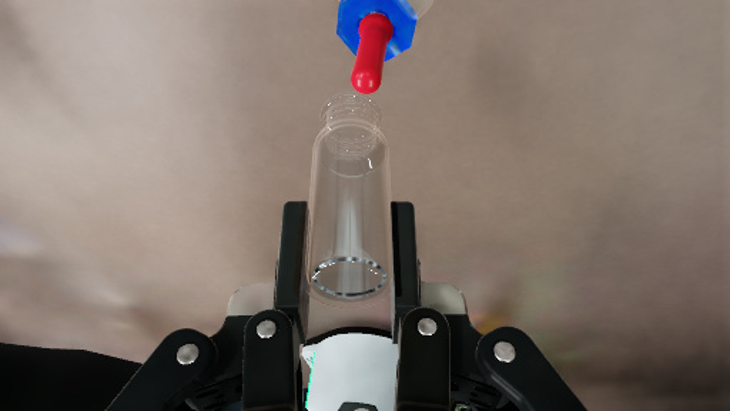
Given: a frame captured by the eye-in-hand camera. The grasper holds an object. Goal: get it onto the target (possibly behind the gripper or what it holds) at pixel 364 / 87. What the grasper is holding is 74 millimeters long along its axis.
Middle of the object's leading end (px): (351, 115)
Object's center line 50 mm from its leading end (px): (350, 221)
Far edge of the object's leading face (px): (346, 137)
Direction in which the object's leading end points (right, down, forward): [-0.01, -0.78, 0.62]
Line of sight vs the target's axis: 38.0°
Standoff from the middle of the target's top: 21.3 mm
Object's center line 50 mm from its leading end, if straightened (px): (328, 218)
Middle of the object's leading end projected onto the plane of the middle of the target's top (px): (358, 80)
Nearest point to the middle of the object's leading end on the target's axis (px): (357, 121)
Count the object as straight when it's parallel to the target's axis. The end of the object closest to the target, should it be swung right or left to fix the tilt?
It should be swung right.
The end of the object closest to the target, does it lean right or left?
It leans left.
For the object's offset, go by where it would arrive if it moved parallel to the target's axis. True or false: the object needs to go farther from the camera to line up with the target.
True
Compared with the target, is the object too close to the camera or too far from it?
Too close
